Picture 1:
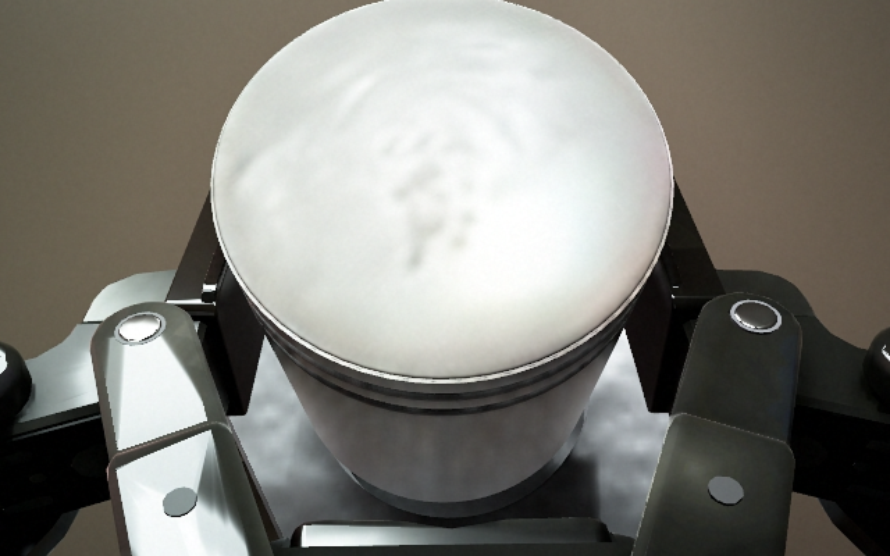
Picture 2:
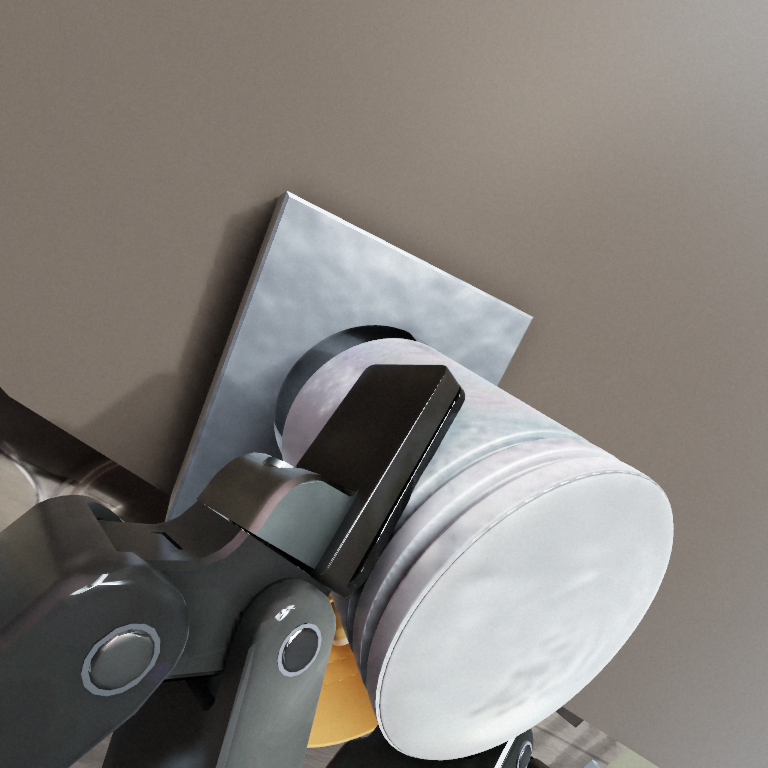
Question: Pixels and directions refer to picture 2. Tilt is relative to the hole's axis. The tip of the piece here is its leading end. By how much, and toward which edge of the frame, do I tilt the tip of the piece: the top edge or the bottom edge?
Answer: 2° toward the bottom edge
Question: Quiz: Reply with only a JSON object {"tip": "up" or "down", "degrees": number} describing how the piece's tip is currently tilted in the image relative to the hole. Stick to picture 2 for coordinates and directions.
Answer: {"tip": "up", "degrees": 2}
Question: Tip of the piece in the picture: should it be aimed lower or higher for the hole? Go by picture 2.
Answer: lower
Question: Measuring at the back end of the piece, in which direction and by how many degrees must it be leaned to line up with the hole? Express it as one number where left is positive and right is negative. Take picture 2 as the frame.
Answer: +5°
